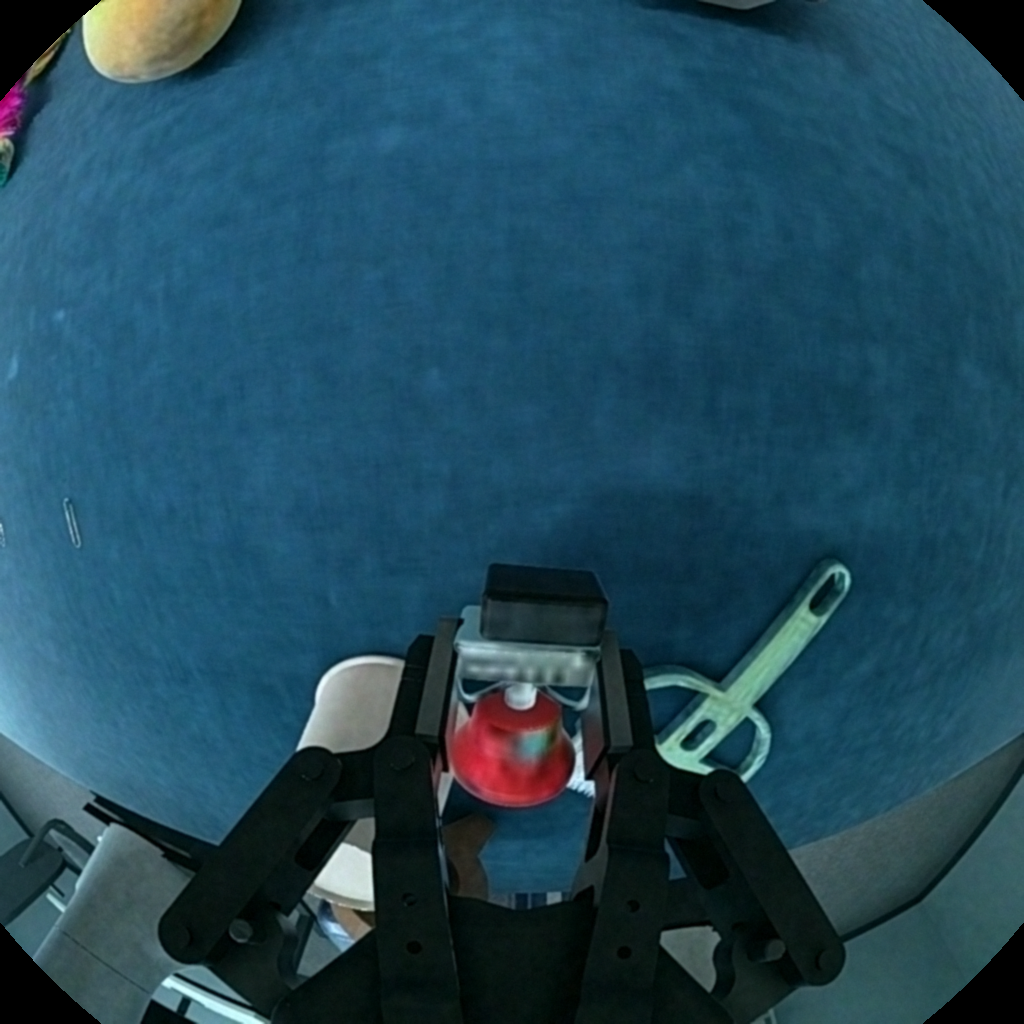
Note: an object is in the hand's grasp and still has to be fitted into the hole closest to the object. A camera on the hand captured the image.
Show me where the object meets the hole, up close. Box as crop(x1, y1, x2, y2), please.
crop(180, 484, 720, 1024)
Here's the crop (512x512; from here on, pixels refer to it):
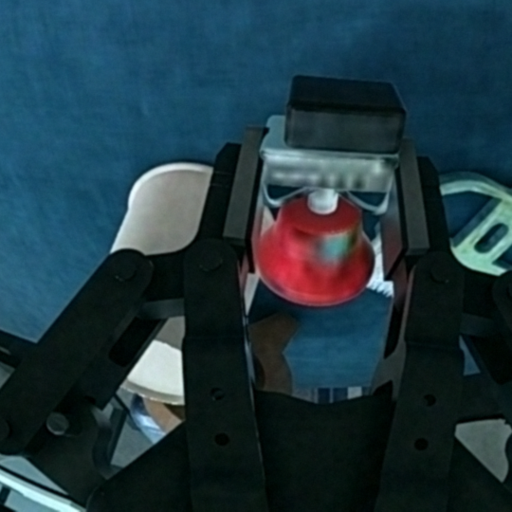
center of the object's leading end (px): [314, 264]
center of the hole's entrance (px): [223, 371]
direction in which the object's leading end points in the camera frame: [-0.09, 0.97, 0.23]
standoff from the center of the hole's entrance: 94.0 mm
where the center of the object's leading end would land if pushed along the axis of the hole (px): [240, 377]
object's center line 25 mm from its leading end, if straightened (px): [344, 214]
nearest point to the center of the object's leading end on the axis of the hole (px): [291, 257]
